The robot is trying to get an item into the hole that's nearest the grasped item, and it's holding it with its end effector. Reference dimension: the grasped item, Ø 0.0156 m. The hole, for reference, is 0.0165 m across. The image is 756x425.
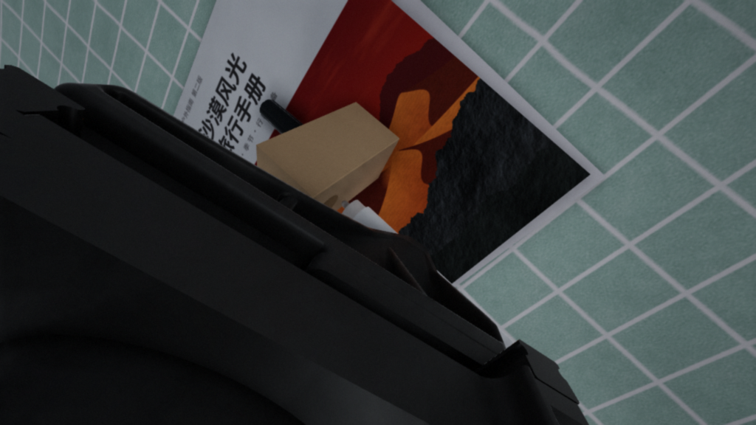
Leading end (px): [342, 201]
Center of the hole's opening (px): [327, 206]
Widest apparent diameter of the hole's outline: 31 px
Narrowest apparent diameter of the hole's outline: 9 px
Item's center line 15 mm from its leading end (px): [361, 219]
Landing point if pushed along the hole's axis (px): [338, 197]
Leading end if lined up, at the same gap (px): [331, 210]
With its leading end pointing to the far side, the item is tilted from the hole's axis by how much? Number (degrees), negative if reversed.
5.6
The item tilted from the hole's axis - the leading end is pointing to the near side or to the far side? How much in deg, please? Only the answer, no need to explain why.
Far side, 5.6°
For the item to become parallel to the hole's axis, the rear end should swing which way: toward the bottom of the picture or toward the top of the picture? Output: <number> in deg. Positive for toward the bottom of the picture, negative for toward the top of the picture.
-1.4
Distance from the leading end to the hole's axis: 9 mm
